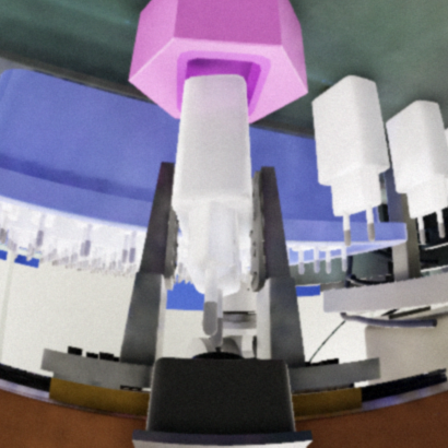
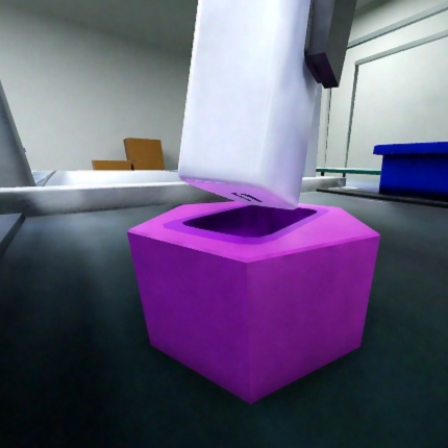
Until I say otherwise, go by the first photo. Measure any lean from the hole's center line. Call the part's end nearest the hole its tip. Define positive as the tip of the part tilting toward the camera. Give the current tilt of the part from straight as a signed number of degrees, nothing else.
-18
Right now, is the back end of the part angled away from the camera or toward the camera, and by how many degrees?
Toward the camera, 18 degrees
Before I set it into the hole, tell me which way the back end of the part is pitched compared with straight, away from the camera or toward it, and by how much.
Toward the camera by 18°
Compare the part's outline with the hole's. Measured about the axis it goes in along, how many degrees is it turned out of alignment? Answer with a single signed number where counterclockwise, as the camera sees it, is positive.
+11 degrees
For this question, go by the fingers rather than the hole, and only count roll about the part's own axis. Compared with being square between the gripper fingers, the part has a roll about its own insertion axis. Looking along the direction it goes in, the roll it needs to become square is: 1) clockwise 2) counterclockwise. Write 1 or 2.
1
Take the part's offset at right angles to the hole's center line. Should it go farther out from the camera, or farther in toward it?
Farther in toward the camera, 6 mm.
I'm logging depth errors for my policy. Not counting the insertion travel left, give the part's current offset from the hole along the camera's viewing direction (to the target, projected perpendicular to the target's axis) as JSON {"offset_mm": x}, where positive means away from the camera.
{"offset_mm": 6}
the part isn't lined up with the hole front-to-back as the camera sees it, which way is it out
back, away from the camera
